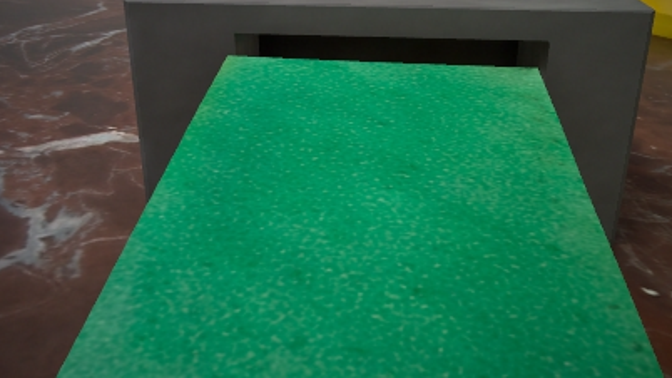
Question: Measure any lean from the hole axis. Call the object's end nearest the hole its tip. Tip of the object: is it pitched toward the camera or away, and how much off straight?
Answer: Toward, 6°
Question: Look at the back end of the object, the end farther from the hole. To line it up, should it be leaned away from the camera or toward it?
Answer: Toward it
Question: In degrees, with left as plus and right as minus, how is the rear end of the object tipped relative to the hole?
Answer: +2°
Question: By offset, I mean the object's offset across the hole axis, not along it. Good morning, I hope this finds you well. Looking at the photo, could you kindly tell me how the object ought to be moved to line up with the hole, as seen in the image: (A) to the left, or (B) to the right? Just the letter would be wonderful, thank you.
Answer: B
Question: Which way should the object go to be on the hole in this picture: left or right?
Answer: right
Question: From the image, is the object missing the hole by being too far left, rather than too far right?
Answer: Yes
